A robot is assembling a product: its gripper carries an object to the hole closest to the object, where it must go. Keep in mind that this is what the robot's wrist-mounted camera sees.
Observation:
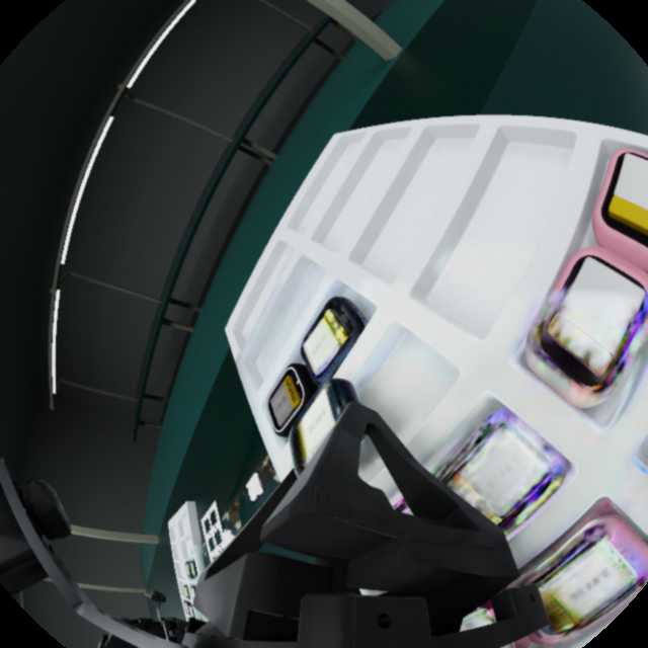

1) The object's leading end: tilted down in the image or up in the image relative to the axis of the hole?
down

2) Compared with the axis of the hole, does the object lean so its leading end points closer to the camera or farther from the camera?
closer

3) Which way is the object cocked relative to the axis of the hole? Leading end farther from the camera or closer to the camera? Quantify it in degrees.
9 deg closer

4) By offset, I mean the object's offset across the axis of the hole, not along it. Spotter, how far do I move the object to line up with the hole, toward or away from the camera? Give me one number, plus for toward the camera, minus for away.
+9.0 mm
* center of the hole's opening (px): (354,435)
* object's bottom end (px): (334,434)
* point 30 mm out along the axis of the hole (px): (305,434)
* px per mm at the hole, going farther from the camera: 1.4
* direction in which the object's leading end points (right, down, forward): [0.84, 0.38, 0.39]
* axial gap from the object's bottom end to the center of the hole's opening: 5.5 mm
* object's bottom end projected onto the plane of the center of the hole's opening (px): (341,434)
